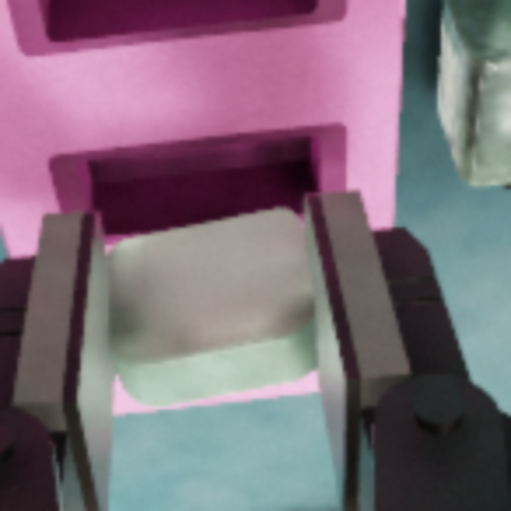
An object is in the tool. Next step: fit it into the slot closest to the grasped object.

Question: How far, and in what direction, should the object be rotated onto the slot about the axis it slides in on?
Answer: 8 degrees clockwise
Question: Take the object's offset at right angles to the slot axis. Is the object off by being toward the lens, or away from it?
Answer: Away from the lens, 3.0 mm.
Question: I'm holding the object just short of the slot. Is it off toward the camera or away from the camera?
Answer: It's off away from the camera.
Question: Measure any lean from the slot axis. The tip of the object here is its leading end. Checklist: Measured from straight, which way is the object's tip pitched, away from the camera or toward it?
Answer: The tip is pitched 2° away from the camera.
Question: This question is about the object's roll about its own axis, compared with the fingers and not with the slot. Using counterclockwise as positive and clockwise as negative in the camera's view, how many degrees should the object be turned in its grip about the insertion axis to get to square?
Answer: -9°
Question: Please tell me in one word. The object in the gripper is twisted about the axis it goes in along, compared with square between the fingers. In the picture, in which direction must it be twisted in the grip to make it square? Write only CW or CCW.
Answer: CW
